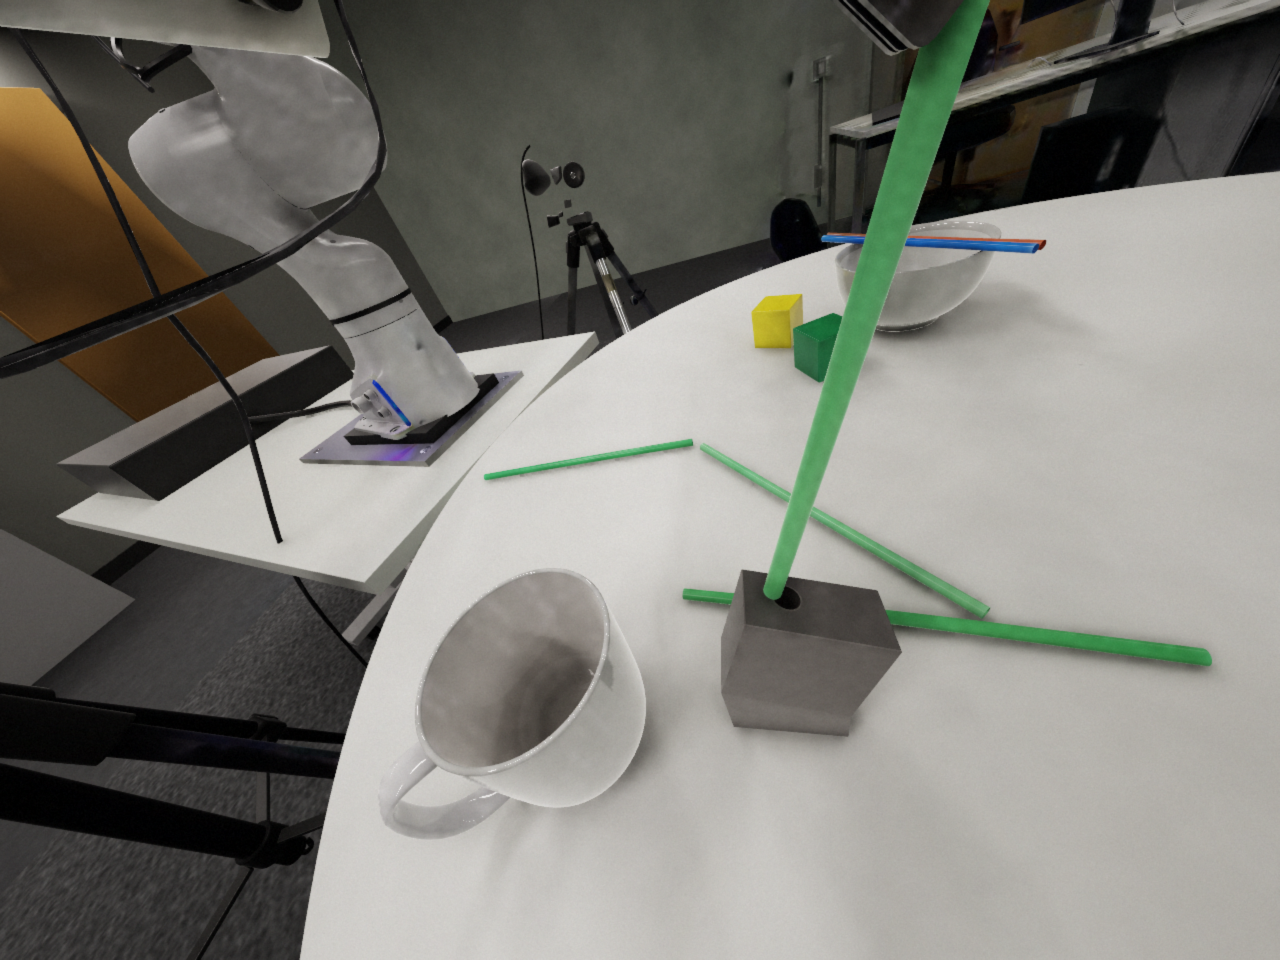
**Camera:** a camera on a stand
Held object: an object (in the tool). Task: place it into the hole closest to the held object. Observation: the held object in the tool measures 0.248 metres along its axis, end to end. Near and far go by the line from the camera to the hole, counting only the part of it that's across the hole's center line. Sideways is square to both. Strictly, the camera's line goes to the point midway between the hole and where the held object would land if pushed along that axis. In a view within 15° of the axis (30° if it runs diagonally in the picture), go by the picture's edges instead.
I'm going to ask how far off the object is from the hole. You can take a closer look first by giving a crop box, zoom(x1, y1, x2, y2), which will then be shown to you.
zoom(710, 530, 810, 630)
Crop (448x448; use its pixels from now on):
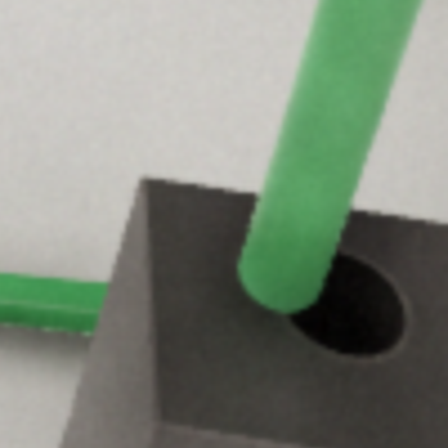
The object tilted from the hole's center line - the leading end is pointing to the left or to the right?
Right
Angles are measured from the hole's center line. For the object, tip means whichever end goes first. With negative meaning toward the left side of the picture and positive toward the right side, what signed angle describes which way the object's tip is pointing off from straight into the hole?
+2°
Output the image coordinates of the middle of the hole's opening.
(341, 302)
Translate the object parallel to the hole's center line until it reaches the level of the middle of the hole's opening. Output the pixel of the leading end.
(276, 285)
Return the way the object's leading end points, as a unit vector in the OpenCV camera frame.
[0.05, 0.74, 0.67]
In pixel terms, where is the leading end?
(280, 275)
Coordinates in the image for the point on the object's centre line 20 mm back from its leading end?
(320, 149)
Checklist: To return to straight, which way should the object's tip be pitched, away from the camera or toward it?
The tip should be pitched 8° toward the camera.
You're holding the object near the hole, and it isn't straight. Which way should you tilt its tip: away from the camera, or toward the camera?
toward
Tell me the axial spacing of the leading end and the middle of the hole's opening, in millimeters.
1.5
